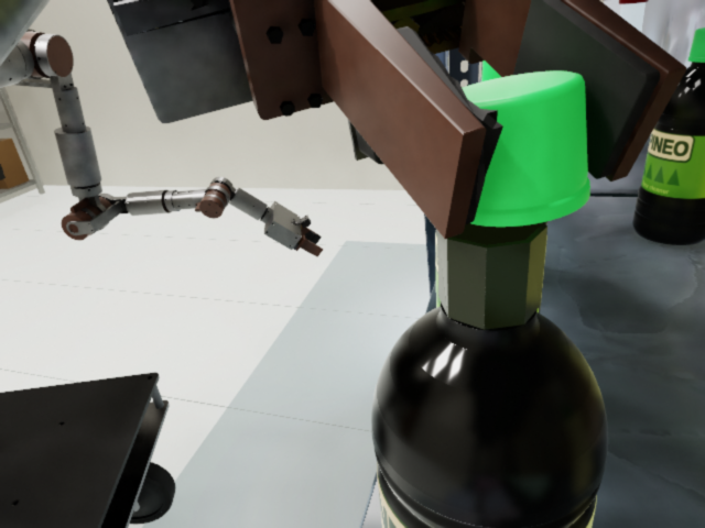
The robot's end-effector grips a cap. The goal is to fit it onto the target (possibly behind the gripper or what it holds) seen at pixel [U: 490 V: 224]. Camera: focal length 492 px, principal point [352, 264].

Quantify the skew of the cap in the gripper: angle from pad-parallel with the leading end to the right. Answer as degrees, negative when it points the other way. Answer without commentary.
0

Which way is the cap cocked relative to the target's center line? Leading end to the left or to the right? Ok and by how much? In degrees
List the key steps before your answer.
Leading end at [516, 199]
20 mm back along its center line: [509, 110]
If it were straight, that would be at [522, 109]
The difference has a component of 12.0 px to the left
At about 5.03 px/mm, that's 12.0 / 5.03 = 2.4 mm
Its back end leans asin(2.4 / 20) = 7° that way, so its leading end points to the right
Answer: right, 7°

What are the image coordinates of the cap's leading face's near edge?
[516, 227]

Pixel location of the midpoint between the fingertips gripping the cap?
[554, 156]

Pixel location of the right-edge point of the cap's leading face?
[589, 192]

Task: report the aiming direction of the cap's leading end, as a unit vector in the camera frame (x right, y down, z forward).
[0.21, 0.88, 0.43]

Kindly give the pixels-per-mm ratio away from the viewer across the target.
1.7

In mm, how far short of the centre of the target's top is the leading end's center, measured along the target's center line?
5.9 mm

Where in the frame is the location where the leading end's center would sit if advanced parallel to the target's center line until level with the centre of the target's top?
[514, 223]
